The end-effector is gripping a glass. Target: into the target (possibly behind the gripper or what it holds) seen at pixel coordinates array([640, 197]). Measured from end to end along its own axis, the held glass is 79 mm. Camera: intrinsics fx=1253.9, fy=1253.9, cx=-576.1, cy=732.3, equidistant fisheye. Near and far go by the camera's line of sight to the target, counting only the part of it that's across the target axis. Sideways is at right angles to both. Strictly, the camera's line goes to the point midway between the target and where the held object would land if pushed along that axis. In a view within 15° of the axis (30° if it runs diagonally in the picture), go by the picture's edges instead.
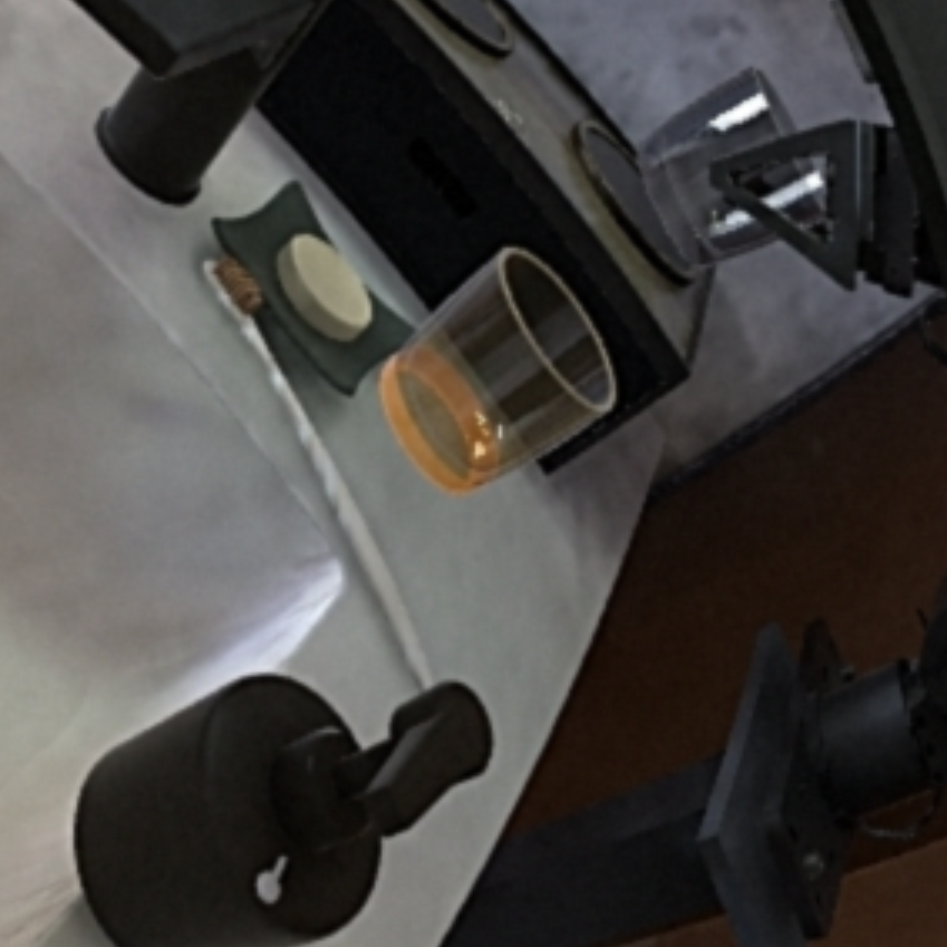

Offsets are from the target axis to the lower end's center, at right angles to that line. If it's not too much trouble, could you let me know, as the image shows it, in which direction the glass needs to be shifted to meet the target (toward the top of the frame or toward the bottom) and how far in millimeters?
Toward the top of the frame, 12.2 mm

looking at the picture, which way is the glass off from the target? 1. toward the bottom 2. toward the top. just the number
1

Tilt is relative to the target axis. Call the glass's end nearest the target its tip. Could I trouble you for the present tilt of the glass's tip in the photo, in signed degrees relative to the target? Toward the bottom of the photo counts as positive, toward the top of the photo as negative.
-10.0°
